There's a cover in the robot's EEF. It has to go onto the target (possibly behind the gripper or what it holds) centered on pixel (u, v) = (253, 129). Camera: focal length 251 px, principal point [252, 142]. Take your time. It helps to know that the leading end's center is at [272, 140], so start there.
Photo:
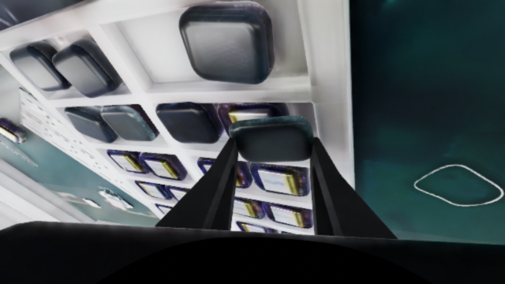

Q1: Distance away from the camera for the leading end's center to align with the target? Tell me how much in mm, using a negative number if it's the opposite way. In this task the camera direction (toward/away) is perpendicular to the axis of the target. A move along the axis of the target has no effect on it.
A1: 12.2

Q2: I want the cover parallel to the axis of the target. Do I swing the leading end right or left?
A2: Right

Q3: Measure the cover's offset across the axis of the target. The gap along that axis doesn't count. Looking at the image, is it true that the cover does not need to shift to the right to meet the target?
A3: Yes

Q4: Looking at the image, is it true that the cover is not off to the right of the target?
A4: No

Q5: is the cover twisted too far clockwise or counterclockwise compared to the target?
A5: clockwise

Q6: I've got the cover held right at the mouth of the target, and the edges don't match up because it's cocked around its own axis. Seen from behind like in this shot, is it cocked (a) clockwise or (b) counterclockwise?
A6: a
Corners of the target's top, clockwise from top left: [226, 113], [269, 112], [279, 144], [240, 142]
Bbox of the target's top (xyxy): [226, 112, 279, 144]
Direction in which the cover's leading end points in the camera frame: [0.13, -0.79, 0.60]
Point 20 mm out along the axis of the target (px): [241, 151]
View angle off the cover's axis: 51.9°
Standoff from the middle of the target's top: 12.6 mm
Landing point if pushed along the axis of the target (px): [278, 126]
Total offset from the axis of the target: 18.3 mm
